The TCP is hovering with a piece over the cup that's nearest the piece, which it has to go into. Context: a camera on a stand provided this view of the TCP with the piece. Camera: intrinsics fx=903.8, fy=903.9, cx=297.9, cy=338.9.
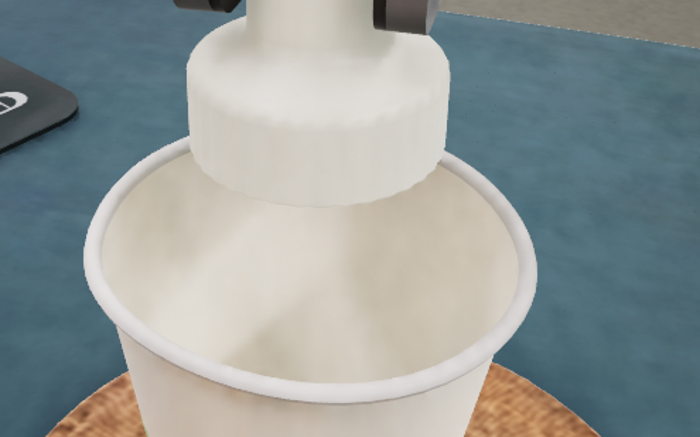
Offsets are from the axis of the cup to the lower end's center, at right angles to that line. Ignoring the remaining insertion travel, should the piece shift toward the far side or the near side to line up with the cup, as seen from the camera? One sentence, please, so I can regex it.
It should shift toward the near side.

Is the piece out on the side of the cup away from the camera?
Yes
